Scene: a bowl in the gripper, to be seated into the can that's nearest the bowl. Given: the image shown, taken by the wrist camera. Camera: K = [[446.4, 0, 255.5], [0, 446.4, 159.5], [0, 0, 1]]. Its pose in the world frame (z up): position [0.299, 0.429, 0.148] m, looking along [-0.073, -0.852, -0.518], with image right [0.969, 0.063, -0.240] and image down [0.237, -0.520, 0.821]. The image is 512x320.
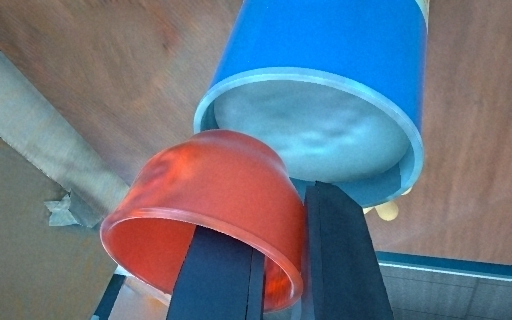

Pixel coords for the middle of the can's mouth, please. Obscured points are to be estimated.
(302, 155)
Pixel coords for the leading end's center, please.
(236, 162)
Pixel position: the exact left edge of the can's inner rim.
(199, 128)
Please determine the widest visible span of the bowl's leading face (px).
108 px
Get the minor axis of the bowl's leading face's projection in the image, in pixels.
63 px
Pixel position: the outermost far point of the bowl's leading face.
(231, 190)
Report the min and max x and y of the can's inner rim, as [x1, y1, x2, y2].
[200, 81, 414, 208]
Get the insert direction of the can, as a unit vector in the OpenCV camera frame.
[0.24, -0.82, 0.52]
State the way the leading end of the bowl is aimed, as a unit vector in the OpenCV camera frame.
[0.24, -0.76, 0.60]
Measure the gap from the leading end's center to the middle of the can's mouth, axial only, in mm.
9 mm
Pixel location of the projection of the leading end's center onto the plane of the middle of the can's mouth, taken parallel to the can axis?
(244, 135)
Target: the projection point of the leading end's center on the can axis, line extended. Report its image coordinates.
(295, 183)
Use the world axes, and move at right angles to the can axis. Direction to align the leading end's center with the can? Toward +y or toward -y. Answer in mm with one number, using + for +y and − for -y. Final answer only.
-3
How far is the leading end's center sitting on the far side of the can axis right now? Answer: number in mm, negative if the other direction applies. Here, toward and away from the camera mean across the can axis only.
-2
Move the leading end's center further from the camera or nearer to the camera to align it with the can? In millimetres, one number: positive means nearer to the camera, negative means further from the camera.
-2
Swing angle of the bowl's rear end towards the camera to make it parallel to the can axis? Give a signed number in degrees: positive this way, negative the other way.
-6
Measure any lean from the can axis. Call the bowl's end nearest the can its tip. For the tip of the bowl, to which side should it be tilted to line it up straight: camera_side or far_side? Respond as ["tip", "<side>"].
["tip", "camera_side"]
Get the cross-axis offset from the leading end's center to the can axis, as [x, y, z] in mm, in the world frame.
[16.9, -3.1, 0.0]
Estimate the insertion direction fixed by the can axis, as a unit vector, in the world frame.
[0.00, 0.00, -1.00]
